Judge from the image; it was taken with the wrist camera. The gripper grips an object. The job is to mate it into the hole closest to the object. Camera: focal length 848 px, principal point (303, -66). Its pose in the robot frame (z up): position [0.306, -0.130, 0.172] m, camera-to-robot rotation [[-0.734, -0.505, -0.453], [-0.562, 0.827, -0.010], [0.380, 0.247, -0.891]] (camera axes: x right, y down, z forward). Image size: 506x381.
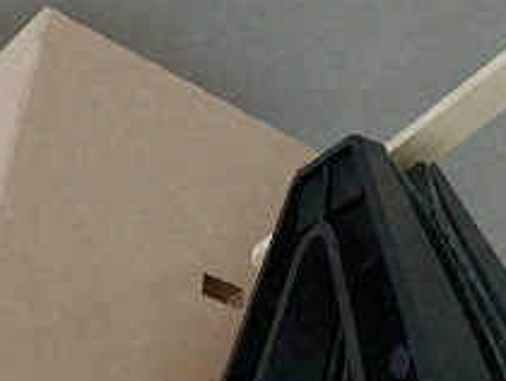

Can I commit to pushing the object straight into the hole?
No. Swing the object's rear end 4 degrees toward the bottom of the picture and 3 degrees away from the viewer, pivoting on its leading end. Shift the object 3.0 mm away from the viewer. Then push it straight in.

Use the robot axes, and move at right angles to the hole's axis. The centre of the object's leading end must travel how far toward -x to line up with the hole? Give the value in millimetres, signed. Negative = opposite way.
+2.4

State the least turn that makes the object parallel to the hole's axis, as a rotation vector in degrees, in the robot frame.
[-1, -2, -4]

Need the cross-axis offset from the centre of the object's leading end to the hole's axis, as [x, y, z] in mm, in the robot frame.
[-2.4, -0.9, -1.6]

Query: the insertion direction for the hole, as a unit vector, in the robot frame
[0.00, 0.86, -0.51]
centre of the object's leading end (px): (261, 266)
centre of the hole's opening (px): (223, 291)
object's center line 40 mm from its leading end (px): (468, 108)
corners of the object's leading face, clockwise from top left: (246, 256), (275, 266), (275, 276), (246, 266)
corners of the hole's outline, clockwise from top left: (203, 272), (243, 288), (243, 311), (202, 294)
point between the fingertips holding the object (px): (361, 185)
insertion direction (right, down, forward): [-0.68, 0.59, 0.44]
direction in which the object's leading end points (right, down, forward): [-0.61, 0.63, 0.47]
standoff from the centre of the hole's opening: 11.1 mm
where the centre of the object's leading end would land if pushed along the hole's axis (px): (210, 298)
